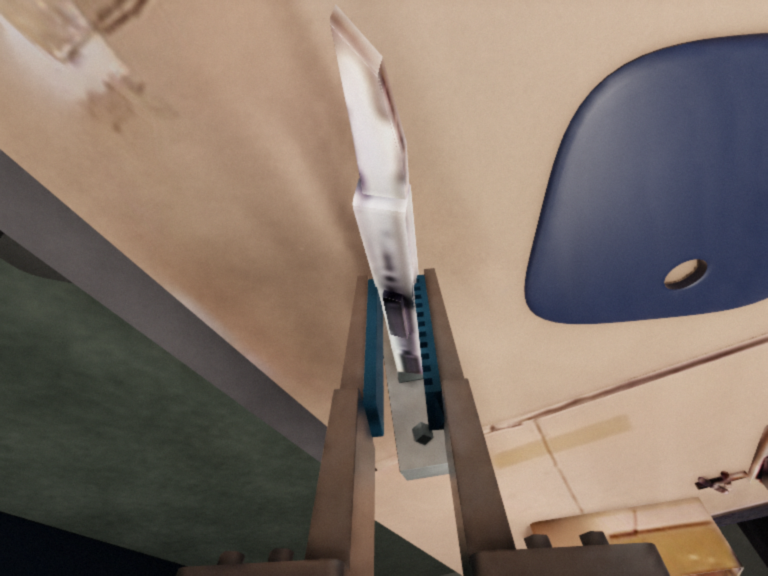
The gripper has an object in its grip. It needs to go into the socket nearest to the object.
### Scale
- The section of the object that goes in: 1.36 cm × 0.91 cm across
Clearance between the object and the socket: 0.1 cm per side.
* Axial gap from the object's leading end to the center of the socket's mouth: 6.8 mm

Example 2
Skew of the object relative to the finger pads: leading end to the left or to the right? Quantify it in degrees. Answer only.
0.2 degrees left
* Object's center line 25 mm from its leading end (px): x=408, y=347

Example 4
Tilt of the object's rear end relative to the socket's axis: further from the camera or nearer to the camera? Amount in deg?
0.9 degrees nearer

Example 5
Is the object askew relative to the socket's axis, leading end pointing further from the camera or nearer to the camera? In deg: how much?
0.9 degrees further

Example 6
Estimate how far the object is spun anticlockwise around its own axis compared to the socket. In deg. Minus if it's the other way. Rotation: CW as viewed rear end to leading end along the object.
-17.4

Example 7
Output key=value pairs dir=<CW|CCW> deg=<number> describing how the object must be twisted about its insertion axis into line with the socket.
dir=CCW deg=17.4

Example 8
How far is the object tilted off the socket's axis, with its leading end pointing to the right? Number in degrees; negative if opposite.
-0.8
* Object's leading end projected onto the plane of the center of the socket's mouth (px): x=412, y=370
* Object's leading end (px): x=411, y=365
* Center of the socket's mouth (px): x=411, y=370

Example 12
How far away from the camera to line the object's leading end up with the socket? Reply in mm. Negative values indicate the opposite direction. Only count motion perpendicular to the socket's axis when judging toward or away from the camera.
-0.3
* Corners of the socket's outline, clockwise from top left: x=395, y=363, x=424, y=358, x=428, y=378, x=398, y=383
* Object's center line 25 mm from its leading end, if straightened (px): x=407, y=346
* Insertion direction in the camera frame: [0.13, 0.51, 0.85]

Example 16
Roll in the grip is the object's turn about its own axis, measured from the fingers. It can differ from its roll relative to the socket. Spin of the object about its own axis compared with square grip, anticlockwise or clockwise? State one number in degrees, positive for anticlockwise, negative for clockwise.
-12.6
